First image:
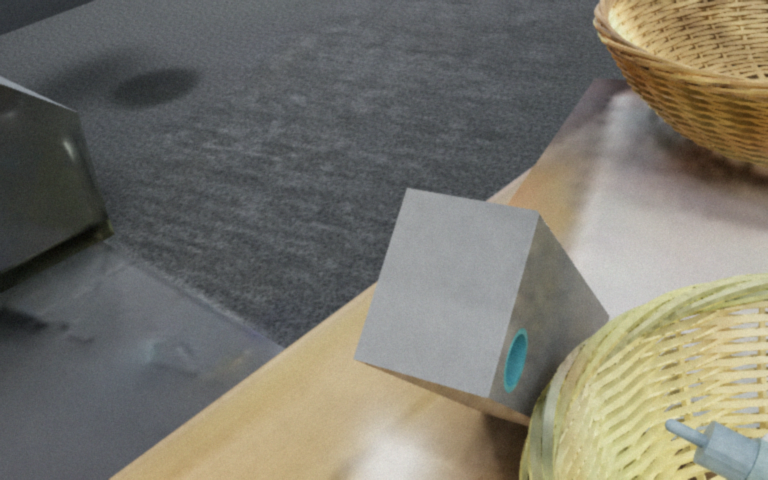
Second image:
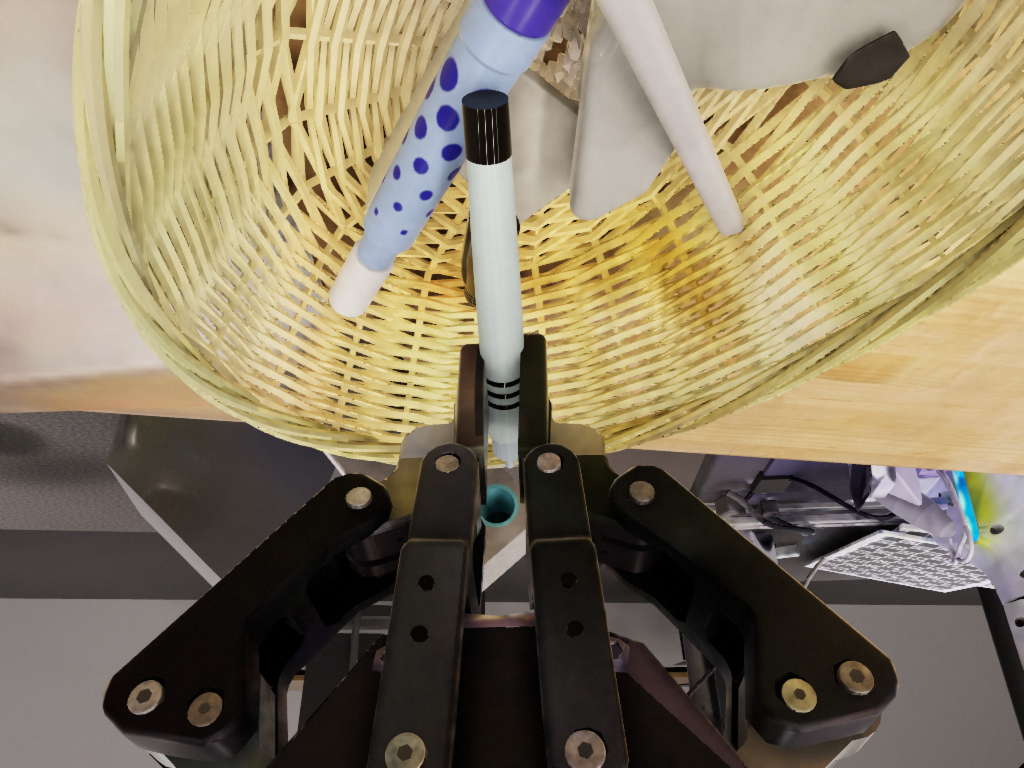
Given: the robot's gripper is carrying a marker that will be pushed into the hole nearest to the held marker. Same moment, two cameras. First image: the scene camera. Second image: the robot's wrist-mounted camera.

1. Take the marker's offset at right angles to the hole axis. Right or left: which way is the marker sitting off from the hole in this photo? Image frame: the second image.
right
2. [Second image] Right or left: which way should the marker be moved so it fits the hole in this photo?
left
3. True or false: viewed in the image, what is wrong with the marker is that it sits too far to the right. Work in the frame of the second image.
True
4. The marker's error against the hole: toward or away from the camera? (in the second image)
Away
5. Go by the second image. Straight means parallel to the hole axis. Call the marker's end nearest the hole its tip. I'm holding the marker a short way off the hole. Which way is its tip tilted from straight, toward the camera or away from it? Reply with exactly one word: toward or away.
toward
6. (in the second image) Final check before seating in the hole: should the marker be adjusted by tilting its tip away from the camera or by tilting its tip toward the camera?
It should be adjusted by tilting its tip 19° away from the camera.
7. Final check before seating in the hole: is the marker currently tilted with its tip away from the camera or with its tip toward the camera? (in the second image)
It is tilted with its tip 19° toward the camera.
